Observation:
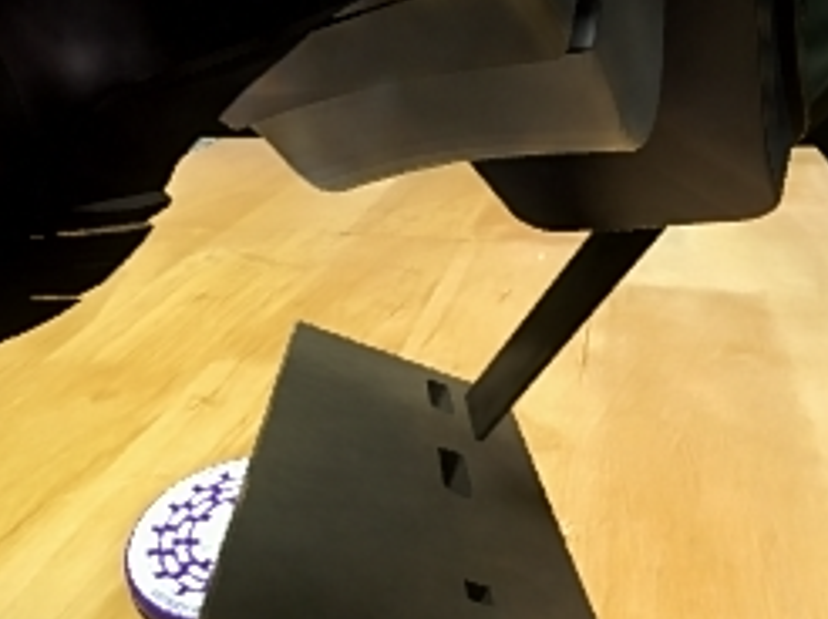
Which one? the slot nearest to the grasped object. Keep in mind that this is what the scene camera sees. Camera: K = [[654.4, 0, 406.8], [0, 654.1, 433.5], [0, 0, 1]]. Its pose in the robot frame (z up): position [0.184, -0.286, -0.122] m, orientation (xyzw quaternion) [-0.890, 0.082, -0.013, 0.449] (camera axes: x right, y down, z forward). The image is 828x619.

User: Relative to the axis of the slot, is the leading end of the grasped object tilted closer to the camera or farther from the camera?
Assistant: farther
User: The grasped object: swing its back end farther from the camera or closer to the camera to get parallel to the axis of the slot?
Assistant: farther
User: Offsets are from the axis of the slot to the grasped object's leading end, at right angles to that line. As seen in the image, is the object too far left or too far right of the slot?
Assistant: Too far left
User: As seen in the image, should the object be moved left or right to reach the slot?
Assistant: Right
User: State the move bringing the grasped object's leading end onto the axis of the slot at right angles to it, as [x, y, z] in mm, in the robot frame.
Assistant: [1.1, -0.2, -0.5]
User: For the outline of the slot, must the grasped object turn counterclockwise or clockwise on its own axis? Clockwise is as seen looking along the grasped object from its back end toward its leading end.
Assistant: clockwise
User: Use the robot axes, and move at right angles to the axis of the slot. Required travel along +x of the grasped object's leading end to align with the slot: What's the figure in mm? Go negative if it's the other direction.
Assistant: +1
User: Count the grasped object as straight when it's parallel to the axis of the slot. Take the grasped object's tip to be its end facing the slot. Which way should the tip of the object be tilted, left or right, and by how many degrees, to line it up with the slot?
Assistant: Right, 10 degrees
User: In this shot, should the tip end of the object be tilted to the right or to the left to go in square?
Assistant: It should be tilted to the right.
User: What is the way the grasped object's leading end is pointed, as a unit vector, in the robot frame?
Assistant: [-0.49, 0.17, -0.85]
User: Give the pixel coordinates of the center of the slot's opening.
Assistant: [454, 471]
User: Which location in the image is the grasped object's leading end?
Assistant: [470, 420]
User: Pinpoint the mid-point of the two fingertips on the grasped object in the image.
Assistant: [677, 73]
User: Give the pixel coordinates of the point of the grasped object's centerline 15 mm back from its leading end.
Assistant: [544, 326]
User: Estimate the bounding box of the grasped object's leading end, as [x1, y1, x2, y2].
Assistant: [461, 397, 480, 445]
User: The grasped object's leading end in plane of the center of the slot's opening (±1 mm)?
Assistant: no
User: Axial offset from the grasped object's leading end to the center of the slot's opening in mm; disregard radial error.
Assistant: 7 mm
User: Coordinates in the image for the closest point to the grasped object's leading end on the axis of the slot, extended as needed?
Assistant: [479, 423]
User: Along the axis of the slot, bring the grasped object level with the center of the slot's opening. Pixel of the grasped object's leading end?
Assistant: [446, 468]
